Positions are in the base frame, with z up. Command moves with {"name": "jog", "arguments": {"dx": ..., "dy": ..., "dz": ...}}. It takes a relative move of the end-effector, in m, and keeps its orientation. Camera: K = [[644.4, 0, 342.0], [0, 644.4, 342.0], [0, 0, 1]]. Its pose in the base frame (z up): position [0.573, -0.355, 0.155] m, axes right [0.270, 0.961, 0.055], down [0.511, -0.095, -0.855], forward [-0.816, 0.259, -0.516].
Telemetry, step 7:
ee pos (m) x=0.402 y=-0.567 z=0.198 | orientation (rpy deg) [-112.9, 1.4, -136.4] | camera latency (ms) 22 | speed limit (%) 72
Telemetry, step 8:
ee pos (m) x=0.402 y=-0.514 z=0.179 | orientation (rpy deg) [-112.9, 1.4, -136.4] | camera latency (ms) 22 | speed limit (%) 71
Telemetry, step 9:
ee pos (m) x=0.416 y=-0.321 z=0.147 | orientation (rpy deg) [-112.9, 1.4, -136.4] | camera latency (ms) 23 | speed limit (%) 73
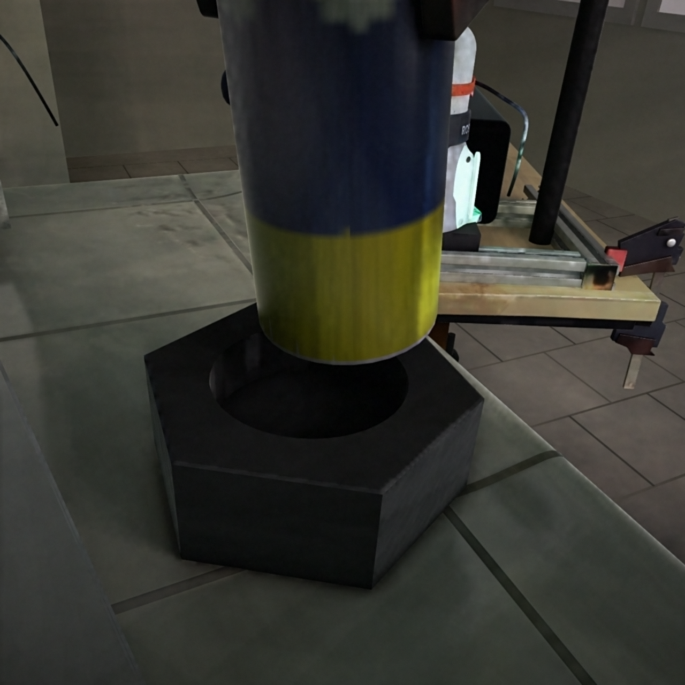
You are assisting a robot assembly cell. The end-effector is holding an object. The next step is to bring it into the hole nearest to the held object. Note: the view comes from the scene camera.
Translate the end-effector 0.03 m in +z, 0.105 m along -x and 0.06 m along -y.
{"name": "jog", "arguments": {"dx": -0.105, "dy": -0.060, "dz": 0.030}}
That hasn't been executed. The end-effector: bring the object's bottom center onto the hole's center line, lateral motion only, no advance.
{"name": "jog", "arguments": {"dx": 0.011, "dy": -0.015, "dz": 0.000}}
